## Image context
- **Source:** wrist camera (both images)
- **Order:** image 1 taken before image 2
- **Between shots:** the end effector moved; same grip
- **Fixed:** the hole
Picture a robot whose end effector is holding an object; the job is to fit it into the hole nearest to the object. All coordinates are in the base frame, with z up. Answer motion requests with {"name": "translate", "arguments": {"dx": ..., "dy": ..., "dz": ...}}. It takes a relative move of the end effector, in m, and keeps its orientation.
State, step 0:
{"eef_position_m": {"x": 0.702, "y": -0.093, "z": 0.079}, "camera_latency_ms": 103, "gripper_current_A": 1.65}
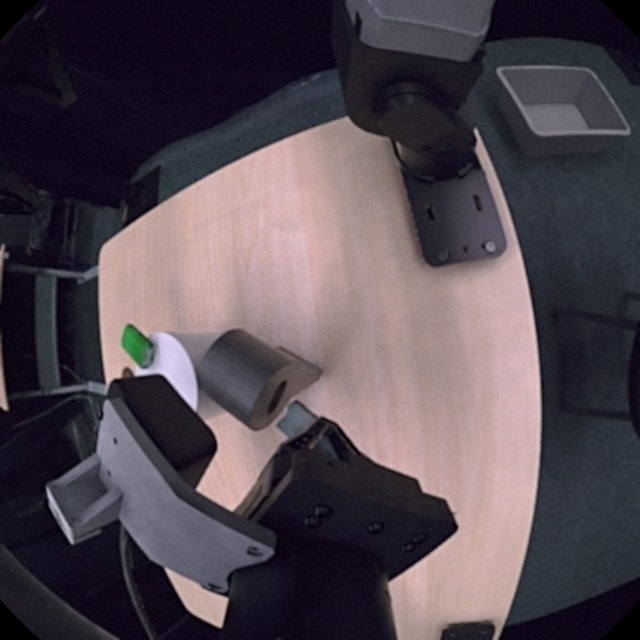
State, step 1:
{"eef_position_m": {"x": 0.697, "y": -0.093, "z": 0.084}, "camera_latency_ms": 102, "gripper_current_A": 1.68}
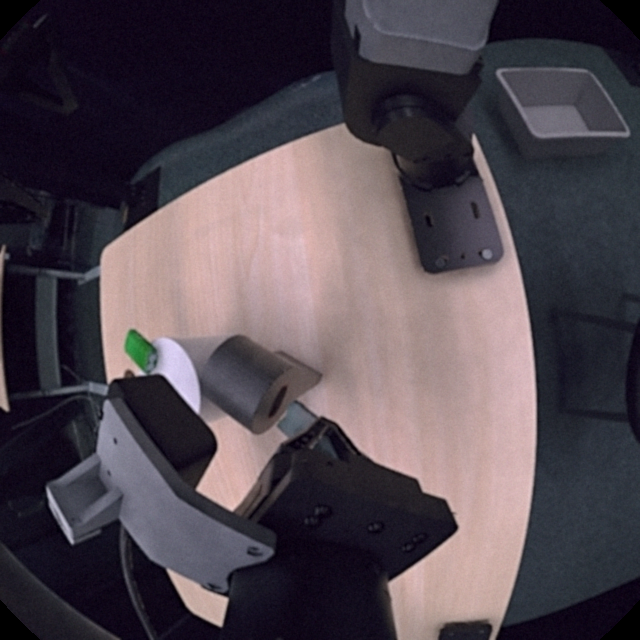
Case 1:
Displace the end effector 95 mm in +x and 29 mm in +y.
{"name": "translate", "arguments": {"dx": 0.095, "dy": 0.029, "dz": 0.000}}

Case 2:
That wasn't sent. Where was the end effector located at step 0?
{"x": 0.702, "y": -0.093, "z": 0.079}
